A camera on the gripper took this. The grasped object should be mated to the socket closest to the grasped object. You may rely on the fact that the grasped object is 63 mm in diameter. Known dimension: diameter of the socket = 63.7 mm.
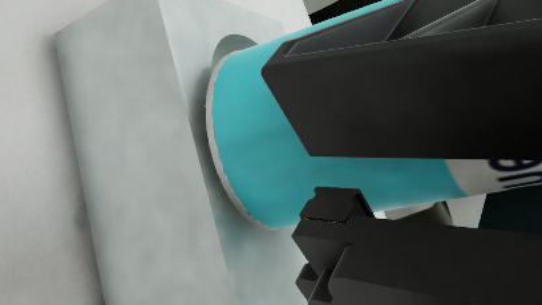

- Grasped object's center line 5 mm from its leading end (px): [272, 134]
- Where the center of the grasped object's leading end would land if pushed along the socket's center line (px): [252, 141]
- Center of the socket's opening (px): [264, 109]
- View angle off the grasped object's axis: 60°
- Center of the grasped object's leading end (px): [260, 137]
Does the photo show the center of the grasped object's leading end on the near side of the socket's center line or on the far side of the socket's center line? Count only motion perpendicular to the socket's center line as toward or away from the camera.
Near side
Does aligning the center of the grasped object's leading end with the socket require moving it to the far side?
Yes
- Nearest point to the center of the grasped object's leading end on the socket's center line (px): [272, 106]
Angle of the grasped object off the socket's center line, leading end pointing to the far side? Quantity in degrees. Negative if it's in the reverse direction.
1
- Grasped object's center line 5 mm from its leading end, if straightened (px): [272, 133]
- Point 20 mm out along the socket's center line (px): [308, 91]
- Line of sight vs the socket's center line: 63°
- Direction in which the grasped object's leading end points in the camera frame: [-0.85, 0.28, 0.45]
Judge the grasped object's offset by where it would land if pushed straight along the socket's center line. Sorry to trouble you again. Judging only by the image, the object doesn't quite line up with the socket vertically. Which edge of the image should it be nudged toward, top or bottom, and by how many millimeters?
Top, 8.9 mm
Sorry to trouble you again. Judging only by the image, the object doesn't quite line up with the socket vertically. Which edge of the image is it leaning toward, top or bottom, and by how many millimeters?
Bottom, 8.9 mm
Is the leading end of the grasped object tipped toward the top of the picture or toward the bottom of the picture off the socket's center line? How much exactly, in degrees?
Up, 6°
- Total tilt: 6°
